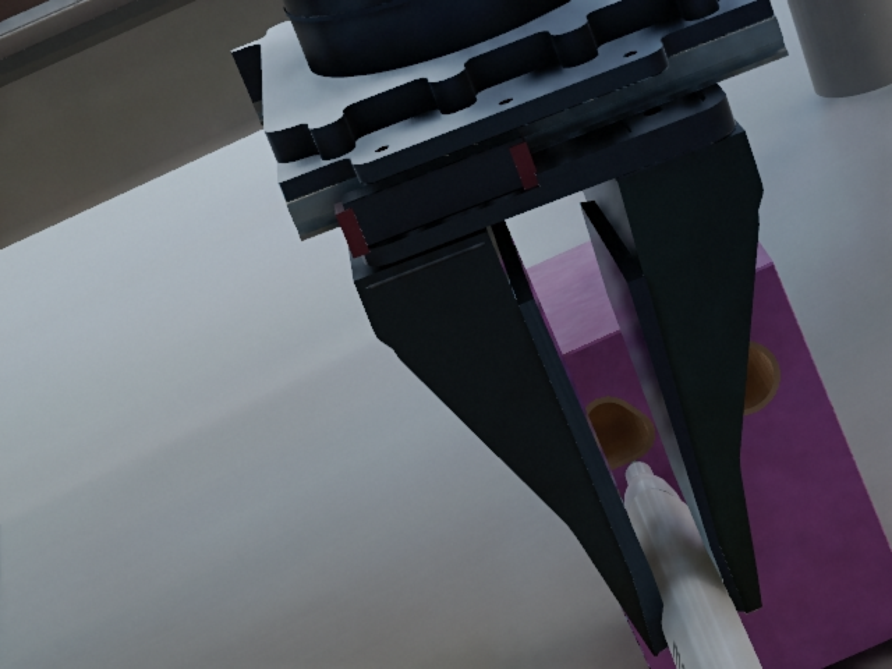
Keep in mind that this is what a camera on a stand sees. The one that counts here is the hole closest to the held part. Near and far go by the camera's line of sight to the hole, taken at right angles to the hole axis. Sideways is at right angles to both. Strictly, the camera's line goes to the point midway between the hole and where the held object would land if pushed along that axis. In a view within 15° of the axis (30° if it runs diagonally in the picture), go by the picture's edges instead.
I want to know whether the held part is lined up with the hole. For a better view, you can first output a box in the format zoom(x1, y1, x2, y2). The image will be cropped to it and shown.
zoom(520, 400, 750, 630)
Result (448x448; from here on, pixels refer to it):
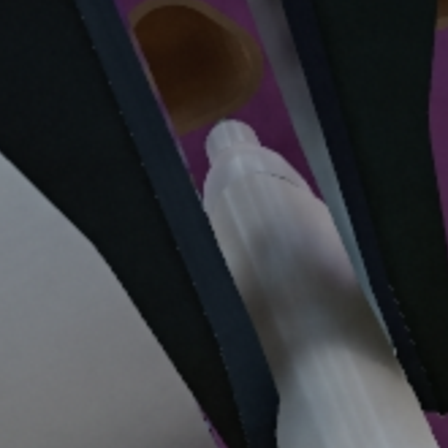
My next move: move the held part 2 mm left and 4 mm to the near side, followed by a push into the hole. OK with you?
Yes. It's already straight, so go ahead.
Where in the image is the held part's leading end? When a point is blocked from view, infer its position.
(222, 123)
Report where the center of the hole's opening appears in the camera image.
(181, 67)
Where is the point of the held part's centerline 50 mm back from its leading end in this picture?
(317, 355)
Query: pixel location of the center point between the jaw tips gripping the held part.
(328, 384)
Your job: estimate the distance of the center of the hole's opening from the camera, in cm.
43.5 cm
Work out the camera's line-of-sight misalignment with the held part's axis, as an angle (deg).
25°
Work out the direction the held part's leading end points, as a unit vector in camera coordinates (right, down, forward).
[-0.09, -0.35, 0.93]
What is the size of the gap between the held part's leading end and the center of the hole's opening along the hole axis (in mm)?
7 mm
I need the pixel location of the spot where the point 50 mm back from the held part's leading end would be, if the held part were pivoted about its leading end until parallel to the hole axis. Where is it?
(317, 357)
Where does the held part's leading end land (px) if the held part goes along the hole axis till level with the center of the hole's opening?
(210, 93)
